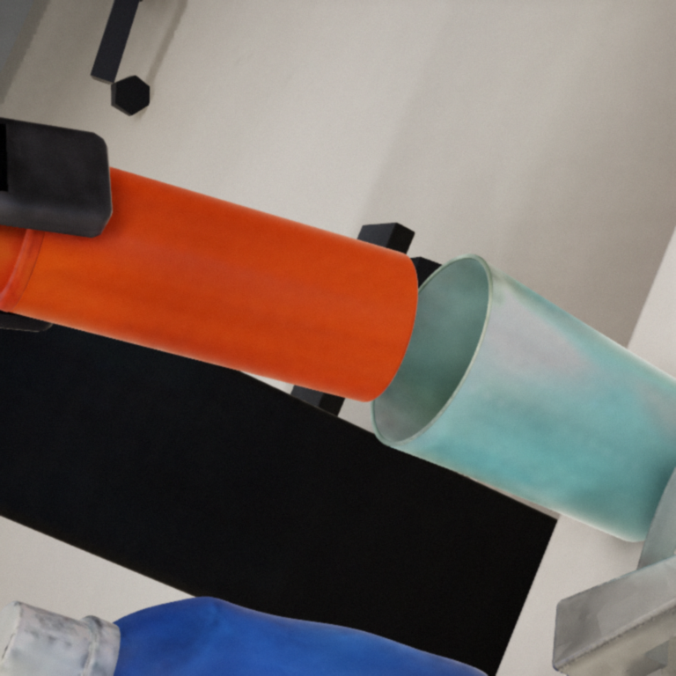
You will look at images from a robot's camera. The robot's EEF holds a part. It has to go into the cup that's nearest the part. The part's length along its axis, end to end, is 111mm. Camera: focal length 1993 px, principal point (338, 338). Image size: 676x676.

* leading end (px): (385, 328)
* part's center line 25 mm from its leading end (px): (281, 299)
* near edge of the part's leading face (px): (411, 341)
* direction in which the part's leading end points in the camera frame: [0.91, 0.25, 0.34]
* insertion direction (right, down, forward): [0.83, 0.41, 0.37]
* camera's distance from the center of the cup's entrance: 44.4 cm
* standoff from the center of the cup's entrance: 11.8 mm
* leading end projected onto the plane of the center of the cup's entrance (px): (429, 350)
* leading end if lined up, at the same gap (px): (384, 326)
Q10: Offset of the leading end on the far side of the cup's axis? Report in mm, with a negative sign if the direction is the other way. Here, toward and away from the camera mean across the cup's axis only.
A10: -0.5
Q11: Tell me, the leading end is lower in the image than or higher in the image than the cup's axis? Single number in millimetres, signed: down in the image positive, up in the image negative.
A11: 0.3
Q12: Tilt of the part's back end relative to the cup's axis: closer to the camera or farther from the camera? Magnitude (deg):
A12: 1° farther
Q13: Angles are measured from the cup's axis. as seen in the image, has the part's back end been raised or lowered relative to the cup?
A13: it's been lowered.
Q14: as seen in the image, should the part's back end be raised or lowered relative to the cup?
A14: it should be raised.
